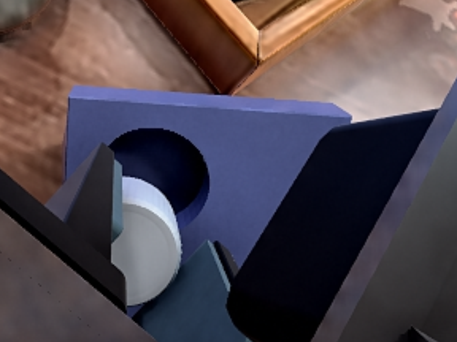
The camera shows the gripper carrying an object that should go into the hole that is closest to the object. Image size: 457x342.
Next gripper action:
Tilt the object's rear end 5 degrees away from the camera, pivoting on its leading end. Shift the object 7 mm right and 10 mm towards the camera. Then push it straight in.

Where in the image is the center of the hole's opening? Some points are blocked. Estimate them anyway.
(151, 183)

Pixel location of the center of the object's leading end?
(123, 227)

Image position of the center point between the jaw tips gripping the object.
(124, 243)

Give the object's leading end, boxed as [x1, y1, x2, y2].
[71, 176, 176, 277]

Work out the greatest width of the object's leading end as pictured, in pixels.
106 px

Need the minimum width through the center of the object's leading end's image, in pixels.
101 px

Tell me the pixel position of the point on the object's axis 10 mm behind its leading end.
(123, 243)

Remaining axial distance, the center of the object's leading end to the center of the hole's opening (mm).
6 mm

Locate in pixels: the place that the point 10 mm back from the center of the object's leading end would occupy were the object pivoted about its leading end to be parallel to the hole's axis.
(122, 247)

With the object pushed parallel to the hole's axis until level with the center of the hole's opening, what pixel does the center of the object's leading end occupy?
(123, 216)

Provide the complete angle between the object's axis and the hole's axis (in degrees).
5 degrees
